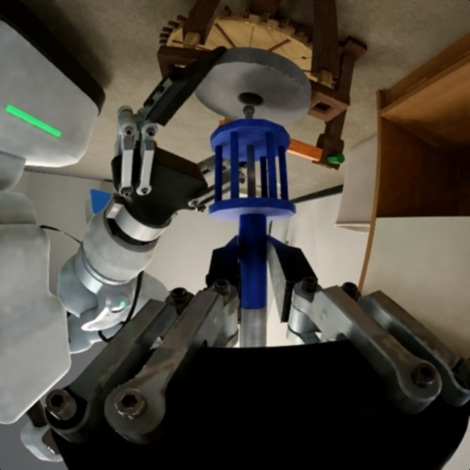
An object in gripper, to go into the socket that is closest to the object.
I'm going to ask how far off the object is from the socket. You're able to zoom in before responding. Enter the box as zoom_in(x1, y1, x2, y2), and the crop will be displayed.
zoom_in(200, 60, 300, 160)
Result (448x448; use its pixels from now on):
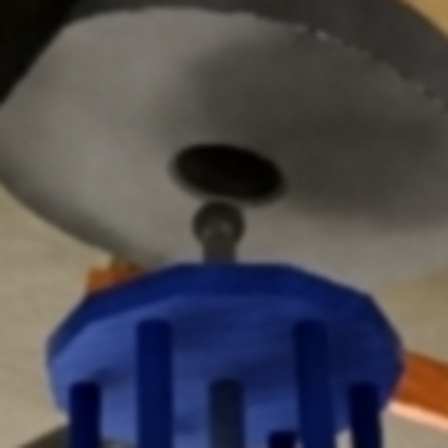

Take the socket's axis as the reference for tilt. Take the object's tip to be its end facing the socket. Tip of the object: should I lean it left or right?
Right.

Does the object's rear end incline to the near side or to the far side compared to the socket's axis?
Near side
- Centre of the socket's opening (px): (227, 176)
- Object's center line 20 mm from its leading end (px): (222, 314)
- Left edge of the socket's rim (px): (171, 165)
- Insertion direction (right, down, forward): [0.19, -0.98, -0.04]
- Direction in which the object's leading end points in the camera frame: [-0.01, -1.00, 0.08]
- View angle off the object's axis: 53°
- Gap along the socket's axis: 0.5 cm
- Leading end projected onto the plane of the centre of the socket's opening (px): (223, 177)
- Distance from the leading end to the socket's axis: 0.1 cm
